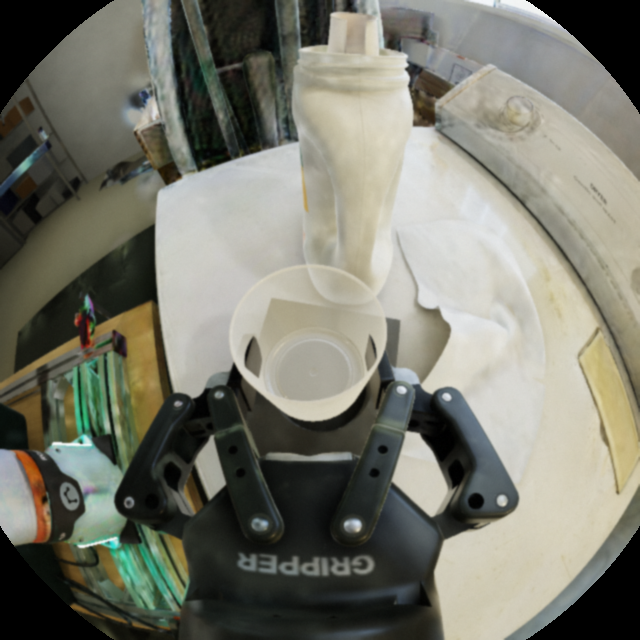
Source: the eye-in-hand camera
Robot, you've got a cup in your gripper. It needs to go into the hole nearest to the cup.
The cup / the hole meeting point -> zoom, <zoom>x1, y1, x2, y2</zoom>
<zoom>190, 260, 430, 500</zoom>
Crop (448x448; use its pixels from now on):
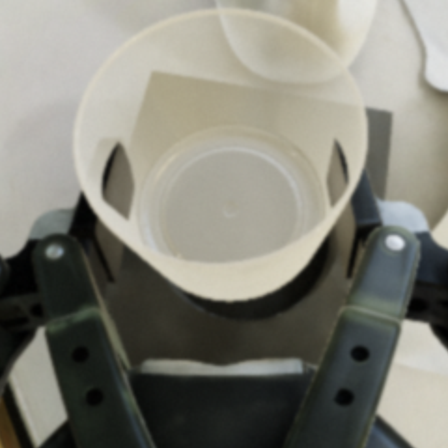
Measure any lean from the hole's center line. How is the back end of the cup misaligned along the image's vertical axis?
Tilted up
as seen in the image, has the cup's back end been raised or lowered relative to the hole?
it's been raised.
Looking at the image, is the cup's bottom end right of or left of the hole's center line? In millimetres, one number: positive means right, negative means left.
-4
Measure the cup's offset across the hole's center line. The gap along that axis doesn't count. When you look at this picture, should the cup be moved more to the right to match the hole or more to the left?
right
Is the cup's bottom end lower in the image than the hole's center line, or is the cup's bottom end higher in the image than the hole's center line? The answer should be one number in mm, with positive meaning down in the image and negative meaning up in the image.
-3
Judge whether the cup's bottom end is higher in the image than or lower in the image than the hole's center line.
Higher
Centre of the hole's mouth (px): [244, 223]
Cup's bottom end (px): [231, 211]
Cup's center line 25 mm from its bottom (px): [226, 181]
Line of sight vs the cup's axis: 19 deg
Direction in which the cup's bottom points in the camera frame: [0.03, 0.51, 0.86]
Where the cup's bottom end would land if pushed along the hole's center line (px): [231, 214]
